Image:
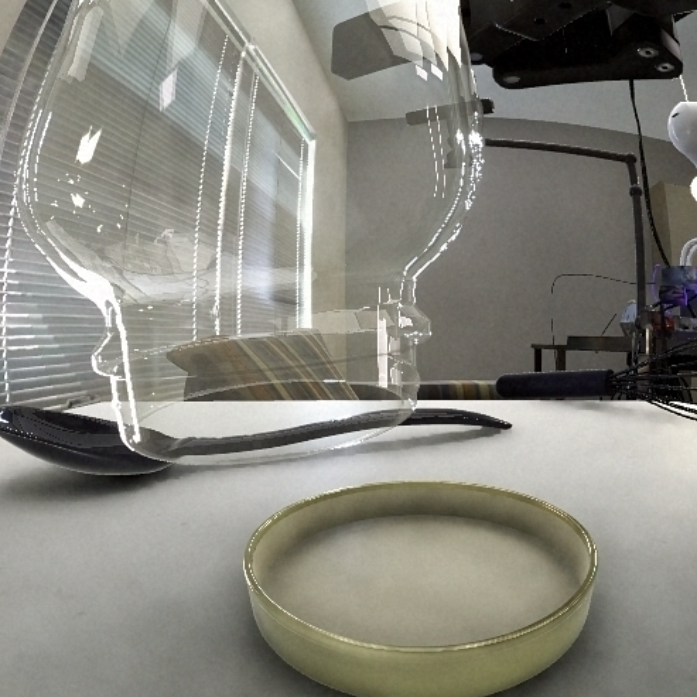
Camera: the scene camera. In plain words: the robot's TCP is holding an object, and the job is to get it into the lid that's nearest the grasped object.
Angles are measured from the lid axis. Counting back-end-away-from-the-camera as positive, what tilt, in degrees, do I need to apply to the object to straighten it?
6 degrees

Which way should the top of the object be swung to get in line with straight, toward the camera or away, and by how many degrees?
Away from the camera, 6°

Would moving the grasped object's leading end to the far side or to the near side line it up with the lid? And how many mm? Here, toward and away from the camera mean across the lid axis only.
11.3 mm to the near side

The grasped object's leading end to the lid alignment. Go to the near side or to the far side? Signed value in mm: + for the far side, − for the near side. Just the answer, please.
-11.3

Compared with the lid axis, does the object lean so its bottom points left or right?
right

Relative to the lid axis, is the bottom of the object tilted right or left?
right
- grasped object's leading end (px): (267, 410)
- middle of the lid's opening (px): (420, 535)
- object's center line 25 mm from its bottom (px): (258, 281)
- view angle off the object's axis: 76°
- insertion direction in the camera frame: [0.01, 0.99, 0.15]
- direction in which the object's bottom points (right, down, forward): [0.02, 0.96, 0.26]
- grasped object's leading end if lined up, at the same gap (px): (420, 414)
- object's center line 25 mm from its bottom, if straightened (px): (264, 282)
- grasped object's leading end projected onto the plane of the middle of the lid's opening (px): (277, 519)
